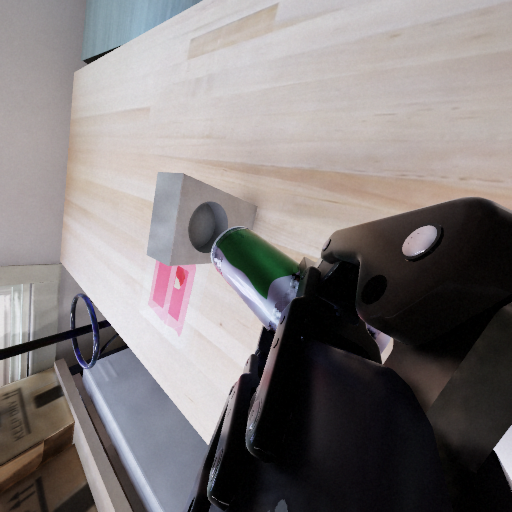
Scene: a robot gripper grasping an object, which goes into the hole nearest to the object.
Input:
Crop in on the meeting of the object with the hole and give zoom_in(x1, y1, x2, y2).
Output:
zoom_in(130, 160, 340, 370)
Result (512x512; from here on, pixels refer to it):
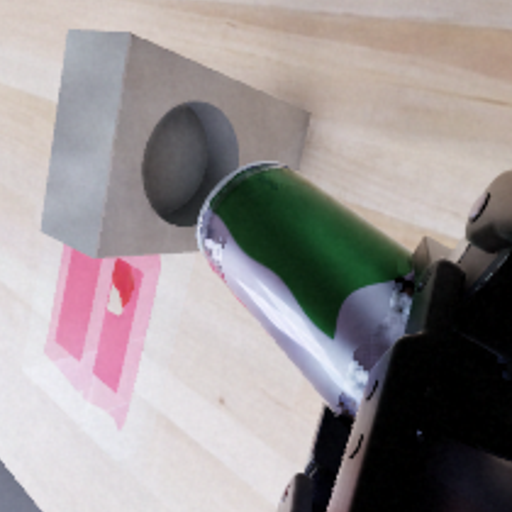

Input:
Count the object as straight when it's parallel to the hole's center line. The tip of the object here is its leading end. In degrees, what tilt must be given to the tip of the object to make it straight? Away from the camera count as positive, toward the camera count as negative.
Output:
-11°

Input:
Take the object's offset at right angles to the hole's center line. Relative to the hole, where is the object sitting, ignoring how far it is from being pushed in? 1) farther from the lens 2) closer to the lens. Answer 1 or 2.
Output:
1

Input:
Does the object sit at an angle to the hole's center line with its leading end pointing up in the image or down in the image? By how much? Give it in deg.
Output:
Up, 17 degrees
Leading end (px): (252, 217)
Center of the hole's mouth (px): (196, 166)
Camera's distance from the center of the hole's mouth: 20.3 cm
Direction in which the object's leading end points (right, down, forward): [-0.61, -0.50, 0.61]
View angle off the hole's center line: 44 degrees
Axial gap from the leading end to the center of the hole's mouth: 37 mm
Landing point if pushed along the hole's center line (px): (191, 197)
